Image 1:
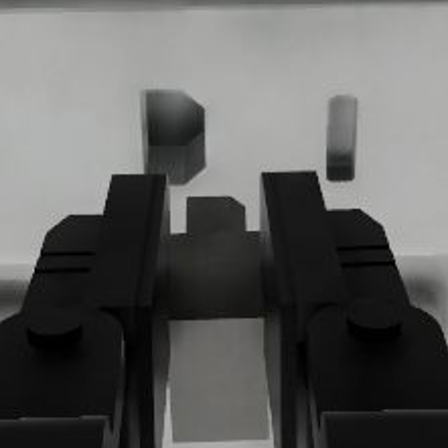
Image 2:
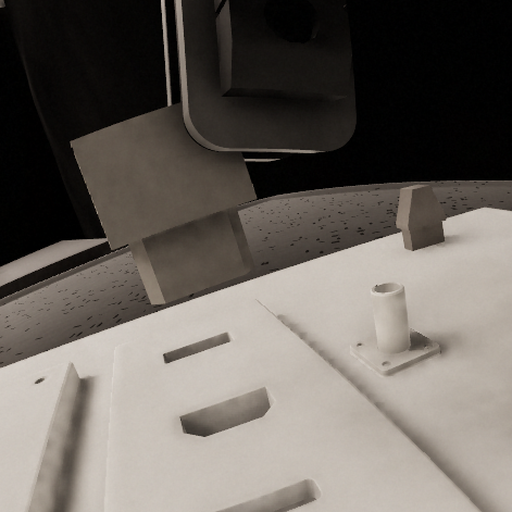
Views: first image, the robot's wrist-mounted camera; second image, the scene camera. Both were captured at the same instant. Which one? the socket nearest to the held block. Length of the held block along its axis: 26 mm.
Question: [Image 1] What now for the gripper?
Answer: Shift the held block 7 mm left and 2 mm to the far side. Then slide it straight in.
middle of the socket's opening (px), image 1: (173, 138)
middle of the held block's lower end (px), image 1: (217, 242)
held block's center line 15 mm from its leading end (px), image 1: (218, 319)
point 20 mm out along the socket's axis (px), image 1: (169, 217)
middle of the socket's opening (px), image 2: (228, 413)
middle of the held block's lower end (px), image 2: (201, 282)
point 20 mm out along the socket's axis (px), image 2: (198, 319)
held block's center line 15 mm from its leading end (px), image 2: (168, 189)
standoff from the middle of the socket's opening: 28 mm
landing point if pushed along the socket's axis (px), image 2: (245, 429)
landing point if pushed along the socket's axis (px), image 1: (218, 129)
